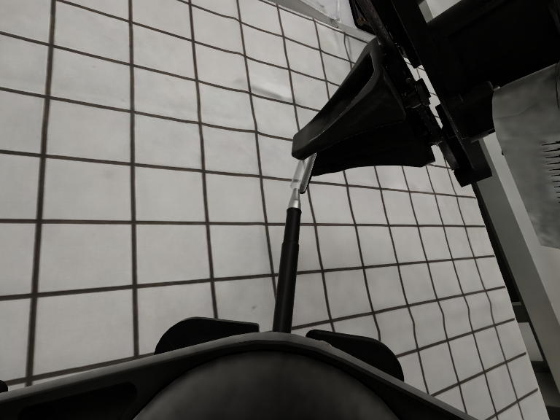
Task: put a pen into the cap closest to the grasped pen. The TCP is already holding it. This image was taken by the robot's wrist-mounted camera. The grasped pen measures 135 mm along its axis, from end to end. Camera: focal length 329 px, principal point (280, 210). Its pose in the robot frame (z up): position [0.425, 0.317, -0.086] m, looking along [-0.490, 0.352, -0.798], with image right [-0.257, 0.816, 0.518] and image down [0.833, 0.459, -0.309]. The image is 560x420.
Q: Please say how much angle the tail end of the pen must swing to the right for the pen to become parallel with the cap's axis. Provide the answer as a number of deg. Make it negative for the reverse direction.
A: -10

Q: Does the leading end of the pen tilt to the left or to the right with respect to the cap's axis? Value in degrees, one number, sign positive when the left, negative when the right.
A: +10

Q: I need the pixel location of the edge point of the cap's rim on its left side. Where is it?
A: (290, 185)

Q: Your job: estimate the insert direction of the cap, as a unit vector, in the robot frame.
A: [-1.00, 0.04, -0.01]

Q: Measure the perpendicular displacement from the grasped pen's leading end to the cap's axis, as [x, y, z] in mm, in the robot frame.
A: [0.1, 1.9, -2.9]

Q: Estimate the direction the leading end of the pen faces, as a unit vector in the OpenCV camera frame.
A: [0.11, -0.83, 0.54]

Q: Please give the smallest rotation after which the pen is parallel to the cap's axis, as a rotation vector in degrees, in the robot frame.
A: [0, 7, -8]

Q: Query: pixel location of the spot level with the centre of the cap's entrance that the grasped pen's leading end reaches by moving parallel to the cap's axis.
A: (298, 184)

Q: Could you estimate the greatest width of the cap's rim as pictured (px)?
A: 15

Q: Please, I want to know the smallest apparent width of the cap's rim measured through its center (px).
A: 9

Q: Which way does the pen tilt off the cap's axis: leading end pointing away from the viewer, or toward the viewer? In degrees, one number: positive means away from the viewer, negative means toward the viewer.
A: +3

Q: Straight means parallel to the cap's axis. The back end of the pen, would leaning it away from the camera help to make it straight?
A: Yes

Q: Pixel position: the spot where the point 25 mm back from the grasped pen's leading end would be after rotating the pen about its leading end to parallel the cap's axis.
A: (284, 225)

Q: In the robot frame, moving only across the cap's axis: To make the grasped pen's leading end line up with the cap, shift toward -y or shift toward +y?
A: +y

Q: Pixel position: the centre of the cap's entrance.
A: (297, 187)

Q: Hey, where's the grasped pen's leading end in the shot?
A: (296, 189)
